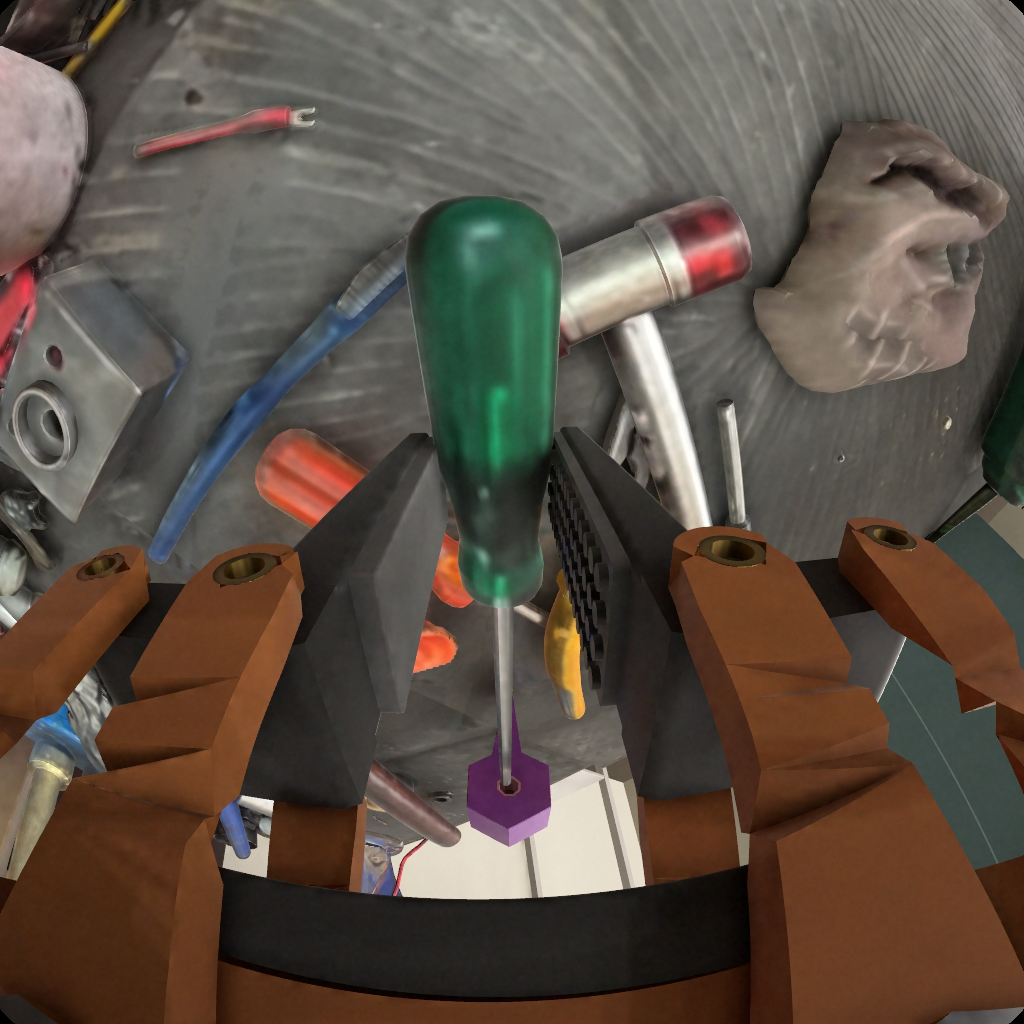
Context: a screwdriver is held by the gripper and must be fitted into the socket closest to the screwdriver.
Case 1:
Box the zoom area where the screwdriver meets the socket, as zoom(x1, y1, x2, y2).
zoom(460, 740, 560, 840)
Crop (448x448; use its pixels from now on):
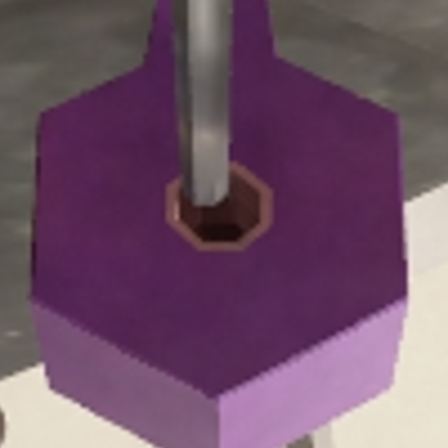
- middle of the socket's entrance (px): [218, 206]
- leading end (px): [205, 187]
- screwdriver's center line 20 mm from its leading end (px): [199, 113]
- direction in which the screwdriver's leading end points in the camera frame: [0.02, 0.80, 0.59]
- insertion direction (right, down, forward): [0.00, 0.82, 0.58]
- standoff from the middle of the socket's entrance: 9.5 mm
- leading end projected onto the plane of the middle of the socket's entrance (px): [206, 220]
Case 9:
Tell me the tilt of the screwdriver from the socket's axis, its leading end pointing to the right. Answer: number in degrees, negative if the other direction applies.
1
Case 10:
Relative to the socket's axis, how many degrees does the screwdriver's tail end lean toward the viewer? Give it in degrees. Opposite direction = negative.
1
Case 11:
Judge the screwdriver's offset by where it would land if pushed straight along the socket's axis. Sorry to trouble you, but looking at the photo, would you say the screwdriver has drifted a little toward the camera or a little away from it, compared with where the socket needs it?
toward
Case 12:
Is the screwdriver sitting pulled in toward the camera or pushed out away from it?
Pulled in toward the camera, 1.7 mm.
